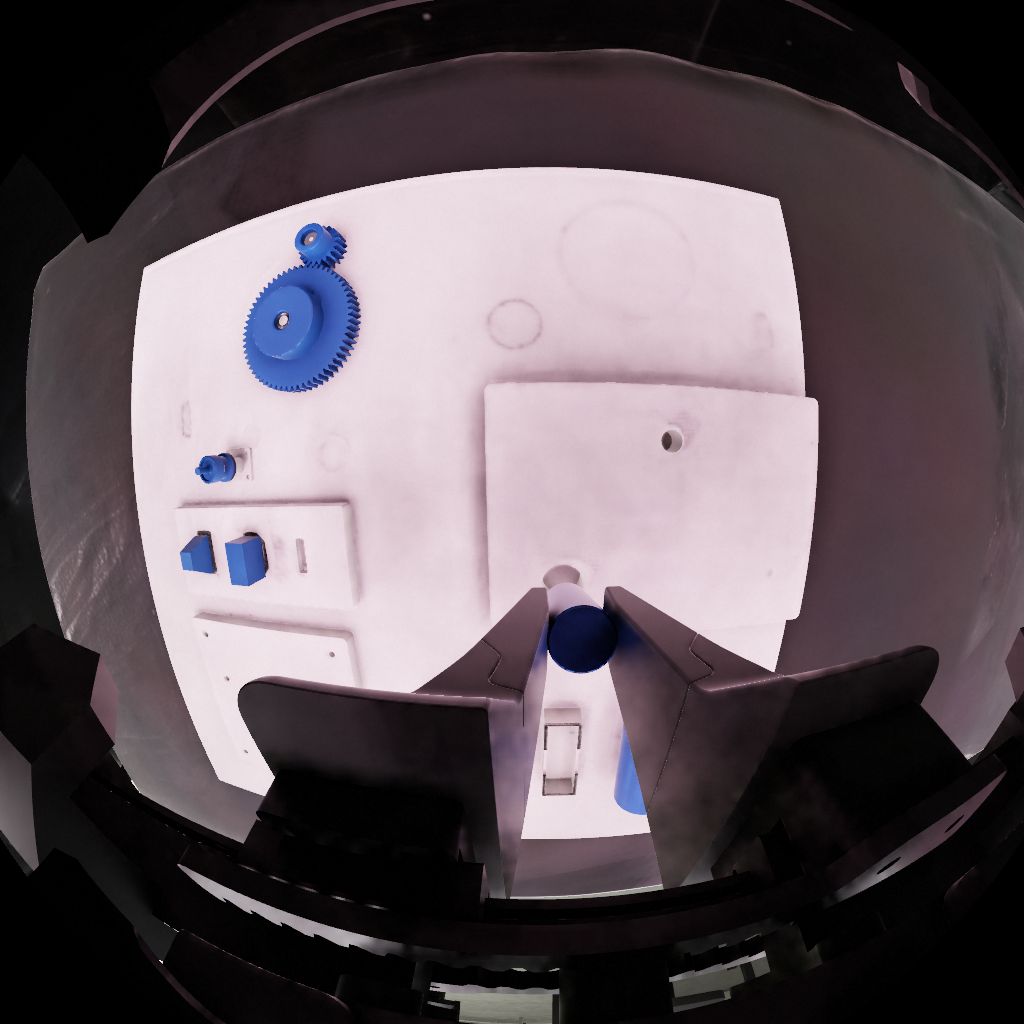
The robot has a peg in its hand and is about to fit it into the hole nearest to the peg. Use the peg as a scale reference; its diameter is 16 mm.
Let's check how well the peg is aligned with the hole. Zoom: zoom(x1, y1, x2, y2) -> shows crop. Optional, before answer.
zoom(420, 430, 710, 720)
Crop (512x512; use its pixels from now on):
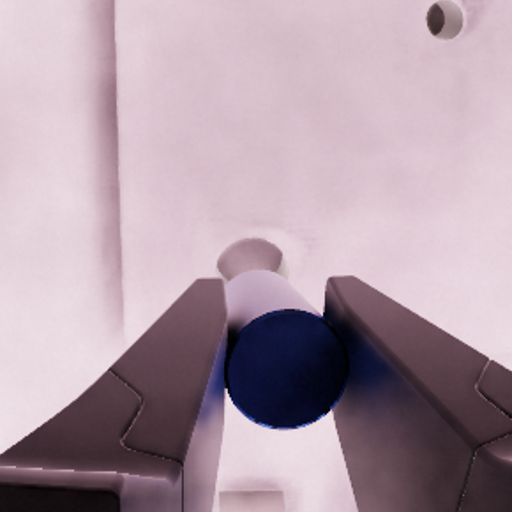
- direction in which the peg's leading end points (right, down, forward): [0.05, 0.07, 1.00]
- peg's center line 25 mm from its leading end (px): (269, 334)
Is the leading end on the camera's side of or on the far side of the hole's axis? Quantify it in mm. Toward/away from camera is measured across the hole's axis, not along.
3.8 mm to the camera's side
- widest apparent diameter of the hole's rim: 74 px
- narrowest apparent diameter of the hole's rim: 68 px
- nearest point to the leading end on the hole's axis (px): (261, 327)
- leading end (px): (258, 310)
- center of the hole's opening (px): (251, 272)
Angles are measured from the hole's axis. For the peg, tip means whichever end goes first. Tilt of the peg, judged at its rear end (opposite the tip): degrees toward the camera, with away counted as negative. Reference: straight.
13°
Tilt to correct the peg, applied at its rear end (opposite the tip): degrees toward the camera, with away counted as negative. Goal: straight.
-13°
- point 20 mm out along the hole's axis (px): (257, 304)
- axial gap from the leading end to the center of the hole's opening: 31.8 mm
